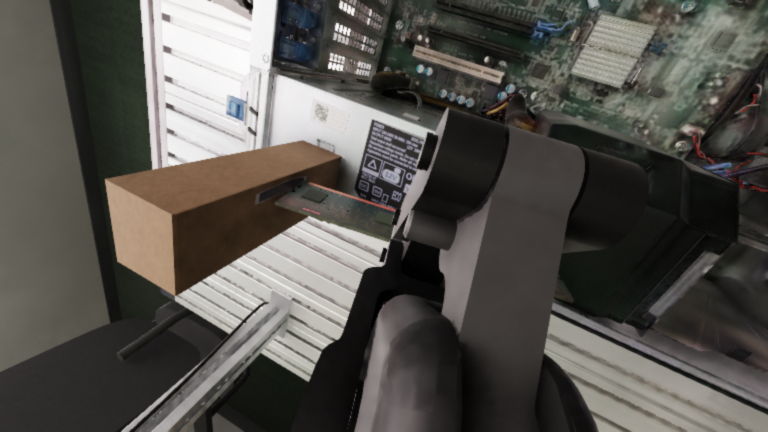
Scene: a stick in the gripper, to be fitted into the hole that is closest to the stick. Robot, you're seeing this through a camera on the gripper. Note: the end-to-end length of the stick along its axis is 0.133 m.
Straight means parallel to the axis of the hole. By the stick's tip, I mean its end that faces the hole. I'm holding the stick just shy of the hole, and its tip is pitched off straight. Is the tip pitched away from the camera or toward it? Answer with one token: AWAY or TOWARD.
TOWARD
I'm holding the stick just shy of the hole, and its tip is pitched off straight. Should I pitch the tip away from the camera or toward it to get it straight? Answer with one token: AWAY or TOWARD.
AWAY
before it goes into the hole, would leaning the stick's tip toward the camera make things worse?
yes
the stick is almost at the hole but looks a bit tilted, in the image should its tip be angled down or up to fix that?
its tip should be angled up.
